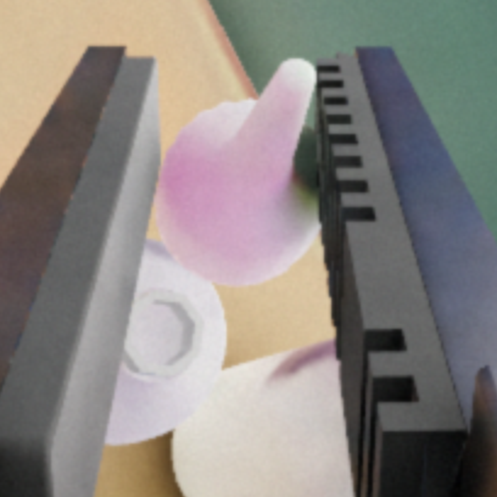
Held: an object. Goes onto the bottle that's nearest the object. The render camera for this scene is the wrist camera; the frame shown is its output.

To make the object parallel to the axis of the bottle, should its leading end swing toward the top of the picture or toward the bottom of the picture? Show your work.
Leading end at (234,207)
30 mm back along its center line: (280,97)
If it were straight, that would be at (358,143)
The difference has a component of 40.5 px toward the top of the picture
At about 12.79 px/mm, that's 40.5 / 12.79 = 3.2 mm
Its back end leans asin(3.2 / 30) = 6° that way, so its leading end points toward the bottom of the picture
Answer: Up
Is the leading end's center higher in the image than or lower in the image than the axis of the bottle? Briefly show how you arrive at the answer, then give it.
Leading end at (234,207), bottle at (163,332)
Gap along the axis ≈ 52.2 mm
Pushed straight on, it lands at (123,264)
Its miss has a component of 66.3 px toward the top of the picture
Scale that way ≈ 6.89 px/mm
Offset = 66.3 / 6.89 = 9.6 mm
Answer: Higher
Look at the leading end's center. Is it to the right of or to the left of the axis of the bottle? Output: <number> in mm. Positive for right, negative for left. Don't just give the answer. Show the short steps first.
Leading end at (234,207), bottle at (163,332)
Gap along the axis ≈ 52.2 mm
Pushed straight on, it lands at (123,264)
Its miss has a component of 42.8 px left
Scale that way ≈ 6.67 px/mm
Offset = 42.8 / 6.67 = 6.4 mm
Answer: -6.4
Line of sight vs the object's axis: 17 degrees
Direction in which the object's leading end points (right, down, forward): [-0.18, 0.38, 0.91]
